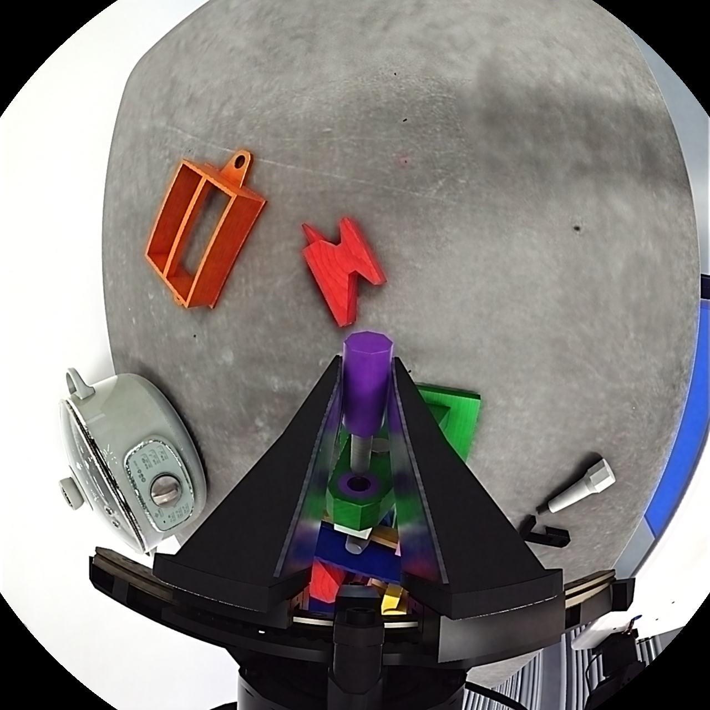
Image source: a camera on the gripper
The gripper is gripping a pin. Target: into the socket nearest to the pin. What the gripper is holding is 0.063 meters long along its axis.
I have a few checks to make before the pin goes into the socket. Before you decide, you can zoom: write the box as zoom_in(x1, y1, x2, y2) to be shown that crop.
zoom_in(300, 380, 430, 510)
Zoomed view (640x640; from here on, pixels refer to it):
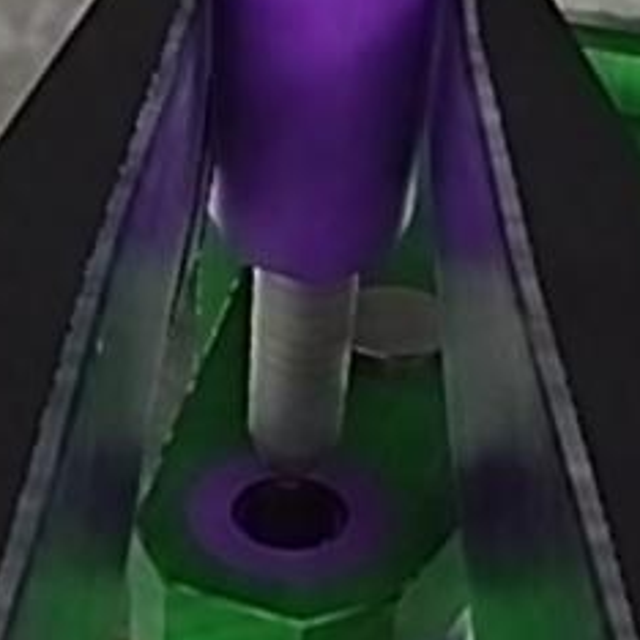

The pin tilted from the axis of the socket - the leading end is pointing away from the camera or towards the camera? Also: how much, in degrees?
away, 16°

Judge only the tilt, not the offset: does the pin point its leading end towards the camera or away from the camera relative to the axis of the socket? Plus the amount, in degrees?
away, 16°

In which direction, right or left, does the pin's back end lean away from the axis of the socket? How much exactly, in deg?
right, 1°

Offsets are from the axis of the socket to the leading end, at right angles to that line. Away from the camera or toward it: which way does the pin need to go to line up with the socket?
toward

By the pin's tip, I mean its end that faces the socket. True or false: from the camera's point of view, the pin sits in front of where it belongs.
False
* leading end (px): (292, 451)
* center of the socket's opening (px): (290, 513)
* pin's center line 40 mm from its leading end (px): (318, 102)
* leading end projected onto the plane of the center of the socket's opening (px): (290, 488)
